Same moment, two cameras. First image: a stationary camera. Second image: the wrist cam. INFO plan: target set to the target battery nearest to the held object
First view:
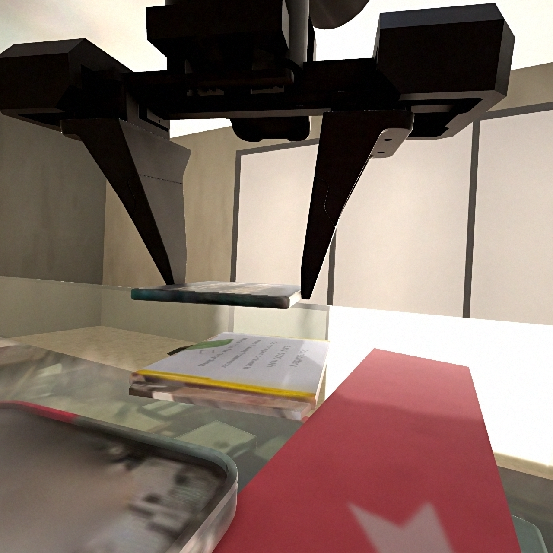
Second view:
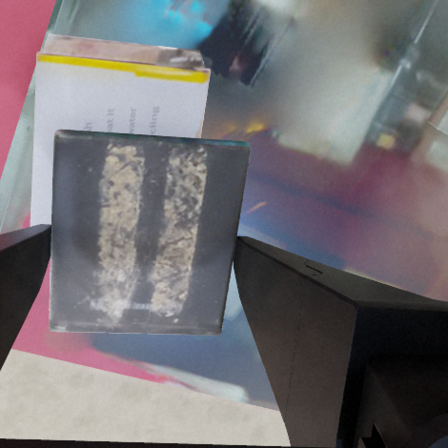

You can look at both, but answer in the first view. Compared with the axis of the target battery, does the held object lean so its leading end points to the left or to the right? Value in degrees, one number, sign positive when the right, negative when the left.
+0.7
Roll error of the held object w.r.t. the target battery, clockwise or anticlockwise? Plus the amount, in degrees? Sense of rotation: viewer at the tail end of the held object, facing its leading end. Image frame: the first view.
1.2 degrees anticlockwise
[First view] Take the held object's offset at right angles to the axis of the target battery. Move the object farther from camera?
No
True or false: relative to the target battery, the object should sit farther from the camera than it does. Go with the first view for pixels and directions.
False
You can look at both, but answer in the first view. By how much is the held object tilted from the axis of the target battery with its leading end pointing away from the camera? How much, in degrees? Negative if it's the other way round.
+1.0
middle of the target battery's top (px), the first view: [254, 352]
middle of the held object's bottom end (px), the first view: [237, 295]
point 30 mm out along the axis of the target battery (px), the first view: [258, 282]
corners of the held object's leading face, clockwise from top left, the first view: [128, 300], [208, 288], [309, 293], [289, 309]
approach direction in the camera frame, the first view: [-0.05, 1.00, 0.01]
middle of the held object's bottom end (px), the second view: [145, 235]
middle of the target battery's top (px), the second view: [114, 167]
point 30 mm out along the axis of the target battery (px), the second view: [107, 219]
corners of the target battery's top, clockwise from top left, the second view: [33, 53], [212, 70], [182, 263], [27, 254]
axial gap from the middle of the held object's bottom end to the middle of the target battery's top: 22.8 mm
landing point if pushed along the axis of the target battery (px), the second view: [145, 195]
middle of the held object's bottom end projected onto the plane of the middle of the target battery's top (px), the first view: [235, 344]
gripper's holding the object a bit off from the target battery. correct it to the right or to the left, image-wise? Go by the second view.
to the left
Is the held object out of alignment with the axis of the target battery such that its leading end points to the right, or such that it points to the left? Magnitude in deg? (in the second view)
0.4 degrees left
